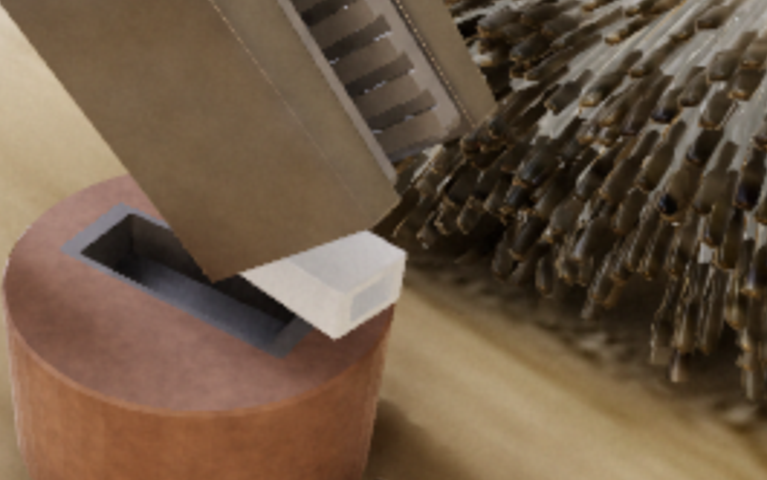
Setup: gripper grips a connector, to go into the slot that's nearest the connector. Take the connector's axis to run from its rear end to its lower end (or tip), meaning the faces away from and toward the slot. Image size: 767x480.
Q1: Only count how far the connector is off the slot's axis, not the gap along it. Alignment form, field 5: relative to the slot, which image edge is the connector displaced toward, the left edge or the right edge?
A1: Right edge
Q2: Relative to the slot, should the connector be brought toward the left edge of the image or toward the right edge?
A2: It should be brought toward the left edge.
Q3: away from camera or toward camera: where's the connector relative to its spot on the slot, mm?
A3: toward camera, 5.0 mm
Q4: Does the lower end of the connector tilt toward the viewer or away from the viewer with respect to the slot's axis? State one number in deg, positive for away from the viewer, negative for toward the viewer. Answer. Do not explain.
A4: 1
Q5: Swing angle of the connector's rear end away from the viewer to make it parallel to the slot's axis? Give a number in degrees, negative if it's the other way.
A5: 1
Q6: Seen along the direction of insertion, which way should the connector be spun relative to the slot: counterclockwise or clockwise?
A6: It should be spun counterclockwise.
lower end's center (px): (276, 260)
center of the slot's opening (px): (193, 273)
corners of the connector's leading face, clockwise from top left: (163, 224), (225, 189), (401, 300), (334, 343)
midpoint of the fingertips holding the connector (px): (332, 168)
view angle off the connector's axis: 50 degrees
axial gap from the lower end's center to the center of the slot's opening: 6.6 mm
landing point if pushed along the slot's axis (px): (272, 305)
